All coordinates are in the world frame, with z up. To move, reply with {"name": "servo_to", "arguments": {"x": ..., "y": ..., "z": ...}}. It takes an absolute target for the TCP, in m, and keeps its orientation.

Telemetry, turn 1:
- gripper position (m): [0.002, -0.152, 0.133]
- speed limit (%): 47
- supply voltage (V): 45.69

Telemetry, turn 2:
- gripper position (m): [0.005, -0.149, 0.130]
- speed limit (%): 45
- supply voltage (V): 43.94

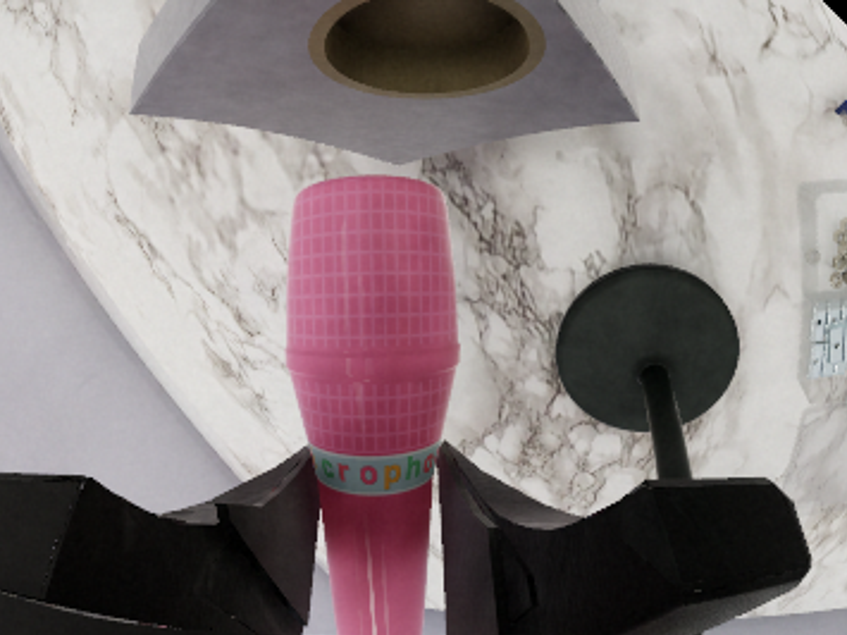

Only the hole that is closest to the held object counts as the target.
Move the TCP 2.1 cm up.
{"name": "servo_to", "arguments": {"x": 0.005, "y": -0.149, "z": 0.151}}

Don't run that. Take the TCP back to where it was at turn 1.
{"name": "servo_to", "arguments": {"x": 0.002, "y": -0.152, "z": 0.133}}
